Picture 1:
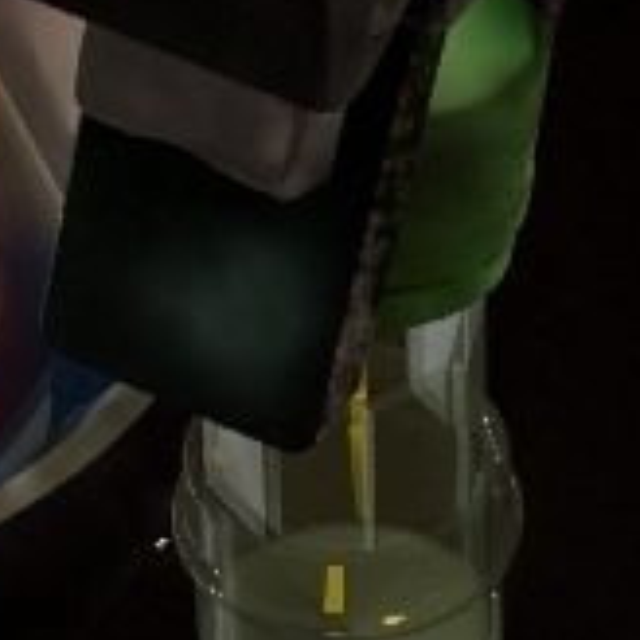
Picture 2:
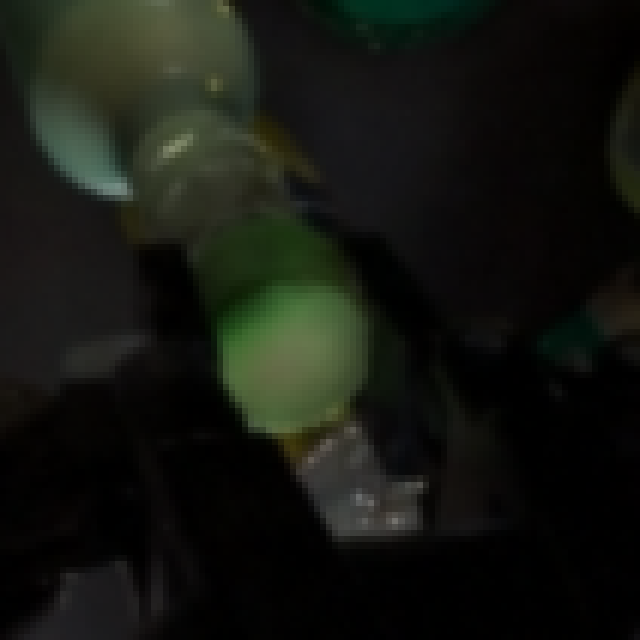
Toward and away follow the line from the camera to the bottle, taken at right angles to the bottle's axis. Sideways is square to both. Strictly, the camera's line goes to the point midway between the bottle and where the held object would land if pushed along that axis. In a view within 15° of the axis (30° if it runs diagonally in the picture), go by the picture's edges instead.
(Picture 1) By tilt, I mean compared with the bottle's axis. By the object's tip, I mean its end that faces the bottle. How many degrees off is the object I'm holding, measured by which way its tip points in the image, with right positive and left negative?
-8.9°
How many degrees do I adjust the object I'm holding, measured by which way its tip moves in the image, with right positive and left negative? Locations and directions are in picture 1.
8.9°
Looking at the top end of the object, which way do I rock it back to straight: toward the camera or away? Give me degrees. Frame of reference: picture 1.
Toward the camera, 4.0°
